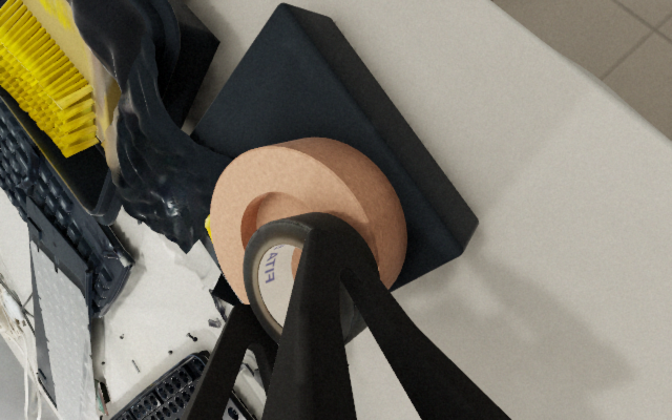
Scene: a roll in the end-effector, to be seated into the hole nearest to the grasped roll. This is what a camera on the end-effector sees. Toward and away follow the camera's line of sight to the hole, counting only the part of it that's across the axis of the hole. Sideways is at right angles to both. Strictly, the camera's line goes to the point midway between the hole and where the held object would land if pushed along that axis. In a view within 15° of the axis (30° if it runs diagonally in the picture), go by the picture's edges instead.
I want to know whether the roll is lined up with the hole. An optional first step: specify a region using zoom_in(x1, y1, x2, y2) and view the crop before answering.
zoom_in(180, 50, 550, 420)
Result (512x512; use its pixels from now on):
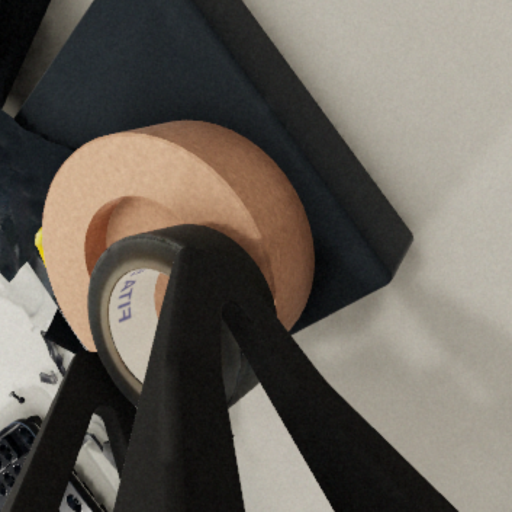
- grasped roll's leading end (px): (196, 316)
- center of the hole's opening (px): (143, 277)
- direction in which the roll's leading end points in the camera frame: [0.57, -0.17, 0.81]
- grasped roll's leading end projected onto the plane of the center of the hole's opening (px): (215, 300)
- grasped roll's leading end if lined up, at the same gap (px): (121, 290)
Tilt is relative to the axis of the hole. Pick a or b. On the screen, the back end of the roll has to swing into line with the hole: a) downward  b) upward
a
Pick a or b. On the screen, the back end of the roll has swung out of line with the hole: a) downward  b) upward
b
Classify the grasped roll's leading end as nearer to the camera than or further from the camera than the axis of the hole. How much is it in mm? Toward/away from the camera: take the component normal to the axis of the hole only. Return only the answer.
nearer, 18.8 mm
